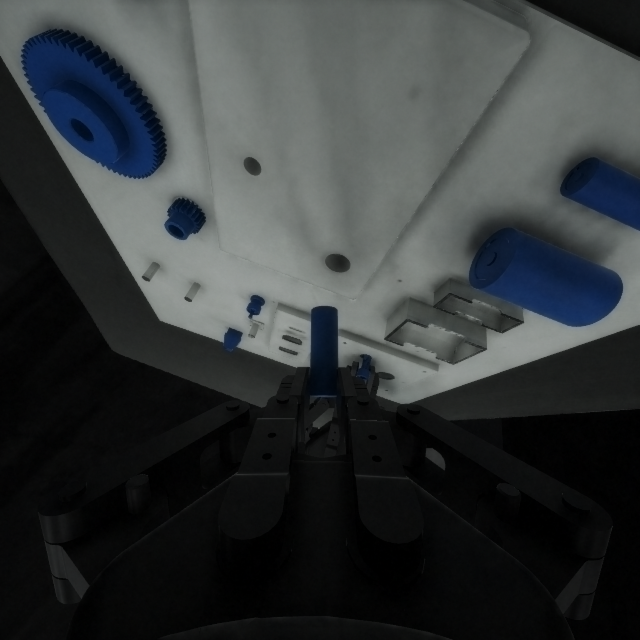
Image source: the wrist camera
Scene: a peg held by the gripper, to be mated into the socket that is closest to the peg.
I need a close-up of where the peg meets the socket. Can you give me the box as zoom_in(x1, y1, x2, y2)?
zoom_in(210, 220, 430, 440)
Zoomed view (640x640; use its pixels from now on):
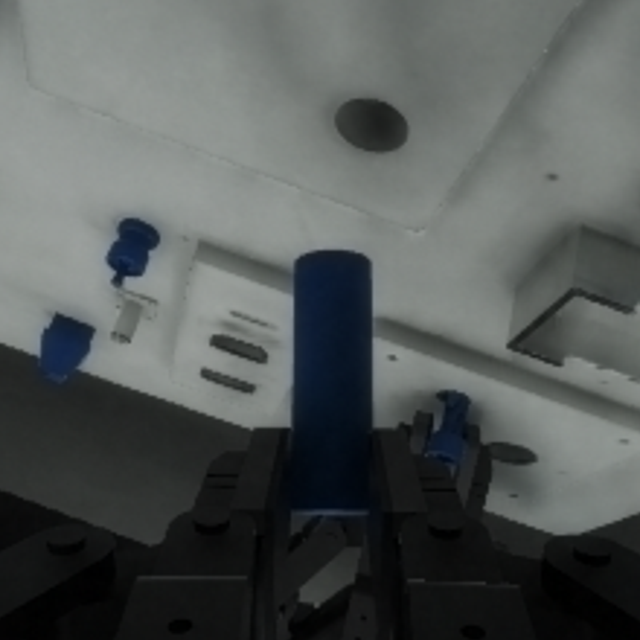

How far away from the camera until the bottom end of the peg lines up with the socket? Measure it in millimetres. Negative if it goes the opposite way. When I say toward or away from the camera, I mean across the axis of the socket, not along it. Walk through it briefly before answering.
Leading end at (333, 261), socket at (371, 126)
Gap along the axis ≈ 33.6 mm
Pushed straight in, it lands at (370, 140)
Its miss has a component of 13.4 px away from the camera
Scale that way ≈ 2.97 px/mm
Offset = 13.4 / 2.97 = 4.5 mm
=> -4.5

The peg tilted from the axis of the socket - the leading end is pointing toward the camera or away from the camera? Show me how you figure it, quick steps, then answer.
If it were straight, the peg would be seen about 58° from end-on
It's seen about 71° from end-on
Its rear end leans 71 - 58 = 13° away from the camera, so its leading end points toward the camera
=> Toward

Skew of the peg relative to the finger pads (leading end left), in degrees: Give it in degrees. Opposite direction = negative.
0

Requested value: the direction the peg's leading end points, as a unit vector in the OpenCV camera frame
[0.01, -0.96, 0.28]

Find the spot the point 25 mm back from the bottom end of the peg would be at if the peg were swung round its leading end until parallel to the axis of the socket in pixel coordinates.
(300, 367)
